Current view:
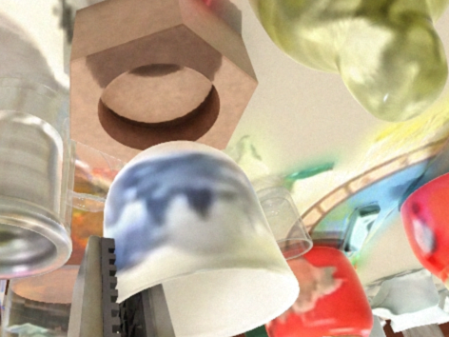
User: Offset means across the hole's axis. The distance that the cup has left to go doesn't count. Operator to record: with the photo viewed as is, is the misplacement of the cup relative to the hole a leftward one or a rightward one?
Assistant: Rightward
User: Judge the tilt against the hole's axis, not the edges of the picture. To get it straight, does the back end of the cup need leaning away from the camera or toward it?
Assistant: Away from the camera
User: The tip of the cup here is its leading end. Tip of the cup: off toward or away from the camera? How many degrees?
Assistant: Away, 5°
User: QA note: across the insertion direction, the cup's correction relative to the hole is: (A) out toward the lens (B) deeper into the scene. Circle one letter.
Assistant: B
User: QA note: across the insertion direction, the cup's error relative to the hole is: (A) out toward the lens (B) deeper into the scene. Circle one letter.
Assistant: A
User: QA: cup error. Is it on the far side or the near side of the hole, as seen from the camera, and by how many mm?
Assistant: Near side, 8.8 mm
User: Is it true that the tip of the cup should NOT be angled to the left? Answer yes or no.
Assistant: yes
